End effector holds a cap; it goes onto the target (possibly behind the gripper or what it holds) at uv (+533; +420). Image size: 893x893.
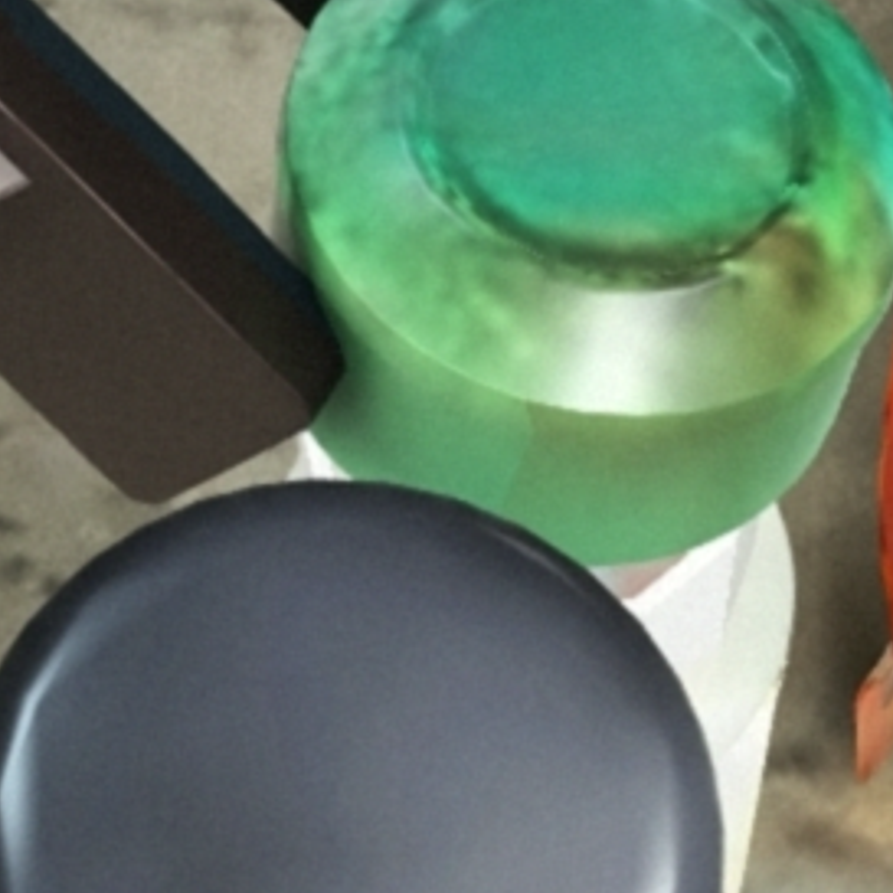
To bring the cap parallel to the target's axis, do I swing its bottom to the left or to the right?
Right
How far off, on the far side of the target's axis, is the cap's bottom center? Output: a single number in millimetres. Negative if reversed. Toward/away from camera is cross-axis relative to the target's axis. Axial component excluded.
-6.4
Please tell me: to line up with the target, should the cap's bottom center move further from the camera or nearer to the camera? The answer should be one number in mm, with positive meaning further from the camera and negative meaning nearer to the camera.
+6.4
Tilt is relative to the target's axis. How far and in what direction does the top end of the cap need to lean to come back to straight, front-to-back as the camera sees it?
8° toward the camera
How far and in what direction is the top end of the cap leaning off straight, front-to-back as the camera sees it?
8° away from the camera
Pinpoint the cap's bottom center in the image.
[552, 318]
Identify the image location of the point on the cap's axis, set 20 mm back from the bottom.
[606, 139]
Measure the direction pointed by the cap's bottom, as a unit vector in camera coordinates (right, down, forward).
[-0.16, 0.50, 0.85]
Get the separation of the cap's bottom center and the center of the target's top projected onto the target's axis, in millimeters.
28.5 mm
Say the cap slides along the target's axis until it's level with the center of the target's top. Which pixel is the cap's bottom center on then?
[539, 502]
